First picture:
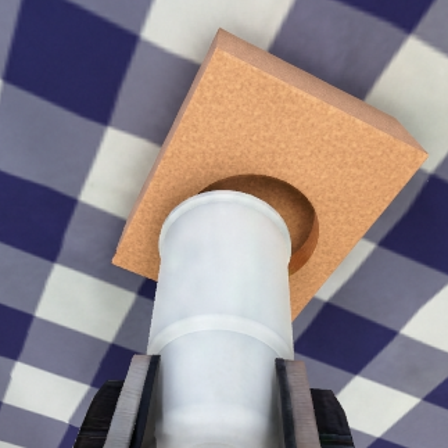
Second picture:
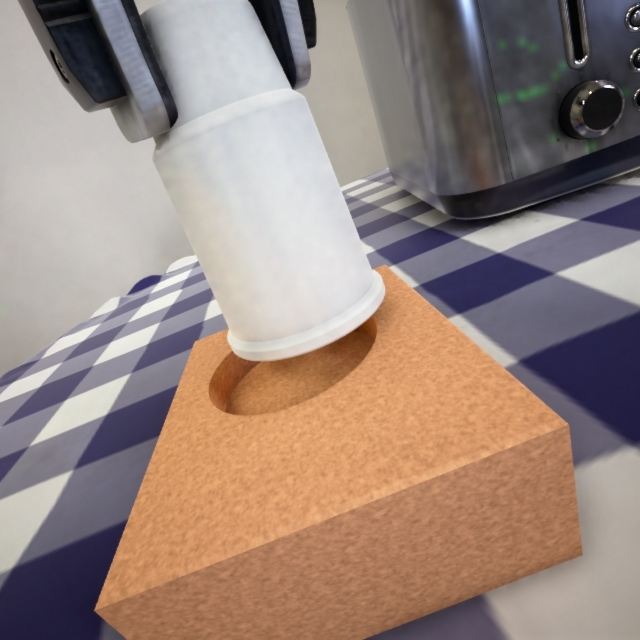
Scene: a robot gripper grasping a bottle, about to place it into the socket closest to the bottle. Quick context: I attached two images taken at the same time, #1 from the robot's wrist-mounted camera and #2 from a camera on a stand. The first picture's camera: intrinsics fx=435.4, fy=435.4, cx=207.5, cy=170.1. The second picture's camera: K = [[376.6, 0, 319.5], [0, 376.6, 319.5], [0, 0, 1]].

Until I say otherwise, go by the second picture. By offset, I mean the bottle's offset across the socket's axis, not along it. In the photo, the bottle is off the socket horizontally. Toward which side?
The right side
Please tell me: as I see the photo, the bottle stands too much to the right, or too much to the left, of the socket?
Too much to the right
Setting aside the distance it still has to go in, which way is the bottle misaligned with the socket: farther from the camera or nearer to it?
Farther
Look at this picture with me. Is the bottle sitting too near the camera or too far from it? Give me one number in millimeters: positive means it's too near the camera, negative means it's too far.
-3 mm
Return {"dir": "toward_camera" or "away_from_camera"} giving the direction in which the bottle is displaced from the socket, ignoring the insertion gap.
{"dir": "away_from_camera"}
